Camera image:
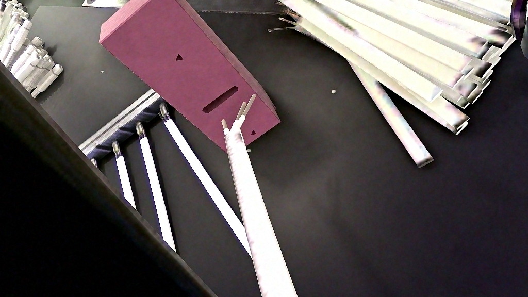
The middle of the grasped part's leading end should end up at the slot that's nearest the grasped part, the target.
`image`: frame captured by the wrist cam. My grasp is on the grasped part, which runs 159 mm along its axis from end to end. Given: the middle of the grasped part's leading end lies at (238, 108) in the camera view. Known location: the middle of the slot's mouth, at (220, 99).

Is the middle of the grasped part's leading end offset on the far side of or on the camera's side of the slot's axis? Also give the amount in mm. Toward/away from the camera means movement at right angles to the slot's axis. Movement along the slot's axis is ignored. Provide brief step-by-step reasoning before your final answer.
Leading end at (238, 108), slot at (220, 99)
Gap along the axis ≈ 24.7 mm
Pushed straight in, it lands at (229, 84)
Its miss has a component of 11.5 px towards the camera
Scale that way ≈ 1.44 px/mm
Offset = 11.5 / 1.44 = 8.0 mm
=> camera's side, 8.0 mm
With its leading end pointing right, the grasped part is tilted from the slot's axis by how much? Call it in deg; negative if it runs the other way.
0
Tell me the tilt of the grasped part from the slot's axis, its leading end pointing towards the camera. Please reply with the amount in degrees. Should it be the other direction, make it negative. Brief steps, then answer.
Leading end at (238, 108)
50 mm back along its center line: (256, 151)
If it were straight, that would be at (263, 173)
The difference has a component of 20.2 px towards the camera
At about 1.65 px/mm, that's 20.2 / 1.65 = 12.2 mm
Its rear end leans asin(12.2 / 50) = 14° that way, so its leading end points away from the camera
=> -14
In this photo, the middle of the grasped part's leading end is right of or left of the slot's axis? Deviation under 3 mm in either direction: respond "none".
right
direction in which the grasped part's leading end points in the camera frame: [-0.21, -0.45, 0.87]
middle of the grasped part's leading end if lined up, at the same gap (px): (228, 124)
